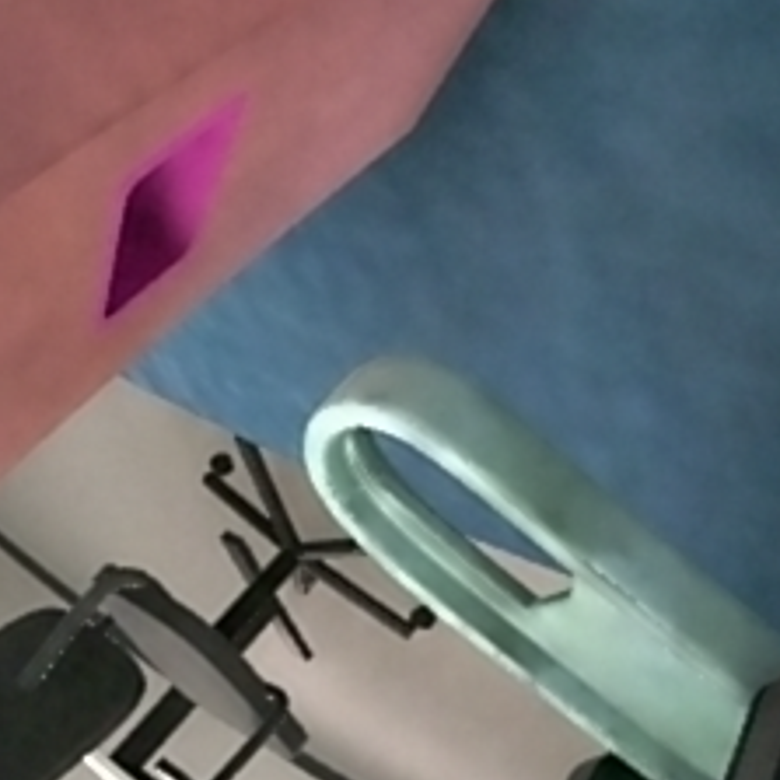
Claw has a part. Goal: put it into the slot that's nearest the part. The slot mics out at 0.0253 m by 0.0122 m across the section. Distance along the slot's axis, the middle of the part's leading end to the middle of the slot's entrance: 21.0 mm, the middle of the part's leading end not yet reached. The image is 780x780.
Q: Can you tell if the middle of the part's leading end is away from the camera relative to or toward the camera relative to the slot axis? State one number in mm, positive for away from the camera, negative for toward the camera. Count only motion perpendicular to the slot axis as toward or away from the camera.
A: 6
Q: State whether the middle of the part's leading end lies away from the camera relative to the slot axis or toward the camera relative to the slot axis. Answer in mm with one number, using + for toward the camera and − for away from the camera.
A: -6
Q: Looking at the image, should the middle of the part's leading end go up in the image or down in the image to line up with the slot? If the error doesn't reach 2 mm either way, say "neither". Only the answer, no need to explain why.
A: neither
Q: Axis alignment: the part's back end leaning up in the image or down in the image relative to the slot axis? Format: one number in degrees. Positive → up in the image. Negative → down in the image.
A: 1
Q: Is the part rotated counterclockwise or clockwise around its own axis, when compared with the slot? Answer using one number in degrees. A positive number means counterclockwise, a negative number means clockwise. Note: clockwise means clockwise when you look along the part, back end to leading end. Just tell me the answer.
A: -12
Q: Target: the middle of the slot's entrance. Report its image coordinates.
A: (162, 224)
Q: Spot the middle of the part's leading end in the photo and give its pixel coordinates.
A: (332, 393)
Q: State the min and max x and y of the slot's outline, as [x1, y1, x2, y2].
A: [102, 108, 237, 323]
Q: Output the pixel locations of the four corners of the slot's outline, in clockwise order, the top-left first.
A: (128, 185), (237, 108), (188, 253), (102, 323)
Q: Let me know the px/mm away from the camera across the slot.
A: 3.2
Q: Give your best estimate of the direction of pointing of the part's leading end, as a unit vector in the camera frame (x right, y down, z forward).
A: [-0.75, -0.66, -0.02]
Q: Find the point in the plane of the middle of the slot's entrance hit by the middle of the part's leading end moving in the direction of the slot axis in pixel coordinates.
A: (174, 238)
